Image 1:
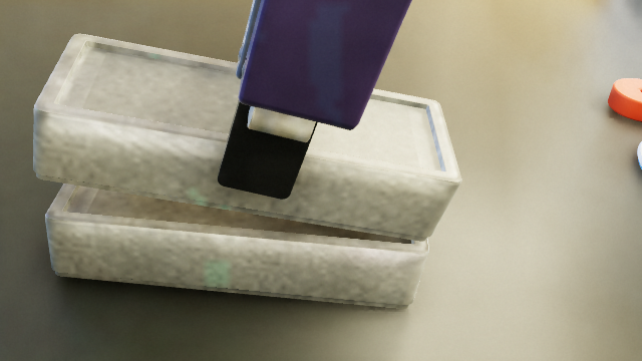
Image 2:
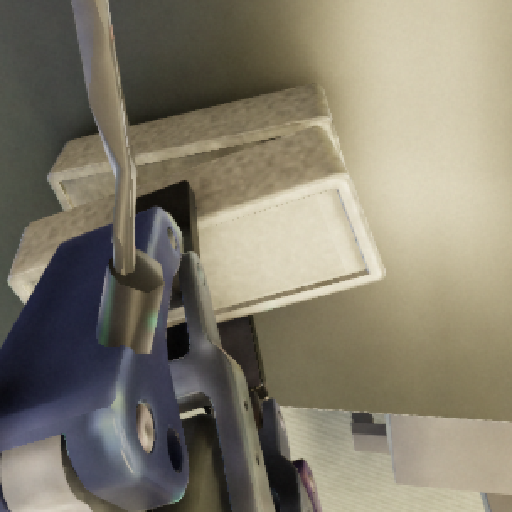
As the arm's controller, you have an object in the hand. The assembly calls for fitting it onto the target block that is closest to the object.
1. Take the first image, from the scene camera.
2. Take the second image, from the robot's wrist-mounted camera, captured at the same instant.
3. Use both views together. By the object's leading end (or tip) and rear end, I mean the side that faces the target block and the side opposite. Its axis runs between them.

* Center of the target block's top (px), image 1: [246, 194]
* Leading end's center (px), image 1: [243, 170]
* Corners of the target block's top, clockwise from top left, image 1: [86, 141], [419, 173], [431, 254], [40, 217]
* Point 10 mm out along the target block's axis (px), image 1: [247, 170]
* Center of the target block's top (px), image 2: [192, 196]
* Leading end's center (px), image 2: [187, 219]
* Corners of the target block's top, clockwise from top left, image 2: [43, 174], [331, 113], [360, 219], [86, 258]
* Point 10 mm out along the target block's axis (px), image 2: [188, 211]
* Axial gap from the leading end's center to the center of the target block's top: 1.12 cm
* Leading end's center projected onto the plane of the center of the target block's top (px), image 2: [192, 201]
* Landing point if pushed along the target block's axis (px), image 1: [242, 198]
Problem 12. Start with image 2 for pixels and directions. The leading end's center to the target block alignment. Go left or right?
Left
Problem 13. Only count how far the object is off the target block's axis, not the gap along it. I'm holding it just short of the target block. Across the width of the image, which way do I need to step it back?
To the left.
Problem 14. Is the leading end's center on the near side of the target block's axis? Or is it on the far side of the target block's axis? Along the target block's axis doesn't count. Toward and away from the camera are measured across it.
Far side
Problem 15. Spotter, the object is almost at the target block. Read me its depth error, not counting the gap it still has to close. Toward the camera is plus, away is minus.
-2.8 mm
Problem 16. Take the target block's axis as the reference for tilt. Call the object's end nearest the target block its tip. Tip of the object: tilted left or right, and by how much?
Left by 8°
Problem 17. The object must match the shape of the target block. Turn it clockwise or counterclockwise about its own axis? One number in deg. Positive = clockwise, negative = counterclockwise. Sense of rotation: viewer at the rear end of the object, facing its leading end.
4
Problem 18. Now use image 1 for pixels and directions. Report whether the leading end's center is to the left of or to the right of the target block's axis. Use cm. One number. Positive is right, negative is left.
-0.12
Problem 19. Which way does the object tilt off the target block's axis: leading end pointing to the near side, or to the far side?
Far side
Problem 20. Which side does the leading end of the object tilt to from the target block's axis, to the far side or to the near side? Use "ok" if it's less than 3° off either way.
Far side
